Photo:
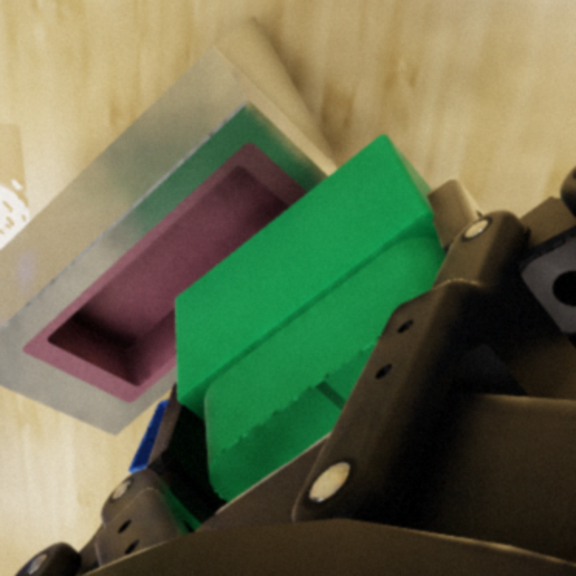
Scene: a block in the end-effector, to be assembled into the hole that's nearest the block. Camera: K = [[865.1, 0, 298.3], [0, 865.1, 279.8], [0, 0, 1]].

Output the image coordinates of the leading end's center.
(316, 261)
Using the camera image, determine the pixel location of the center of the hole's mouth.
(184, 284)
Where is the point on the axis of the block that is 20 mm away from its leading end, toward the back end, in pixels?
(330, 308)
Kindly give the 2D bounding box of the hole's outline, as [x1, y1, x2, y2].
[44, 163, 318, 387]
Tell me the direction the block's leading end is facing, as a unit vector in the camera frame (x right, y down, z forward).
[-0.13, -0.52, 0.84]
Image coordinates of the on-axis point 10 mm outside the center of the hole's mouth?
(195, 311)
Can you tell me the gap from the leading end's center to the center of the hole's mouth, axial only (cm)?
1.3
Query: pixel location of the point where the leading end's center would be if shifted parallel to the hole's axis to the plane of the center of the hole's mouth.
(297, 229)
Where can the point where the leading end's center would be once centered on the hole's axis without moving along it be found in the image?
(198, 319)
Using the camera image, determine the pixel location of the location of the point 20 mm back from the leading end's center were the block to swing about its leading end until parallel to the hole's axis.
(349, 318)
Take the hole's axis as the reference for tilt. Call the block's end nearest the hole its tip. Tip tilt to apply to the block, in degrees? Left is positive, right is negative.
+9°
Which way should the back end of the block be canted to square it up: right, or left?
It should be canted right.
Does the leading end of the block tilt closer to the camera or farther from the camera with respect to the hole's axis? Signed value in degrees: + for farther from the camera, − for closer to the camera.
14
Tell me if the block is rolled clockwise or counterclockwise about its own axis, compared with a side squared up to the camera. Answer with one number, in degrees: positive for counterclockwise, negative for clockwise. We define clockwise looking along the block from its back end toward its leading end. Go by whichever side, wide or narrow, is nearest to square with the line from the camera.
24
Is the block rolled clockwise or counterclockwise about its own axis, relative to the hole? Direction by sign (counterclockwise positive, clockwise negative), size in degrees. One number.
-1
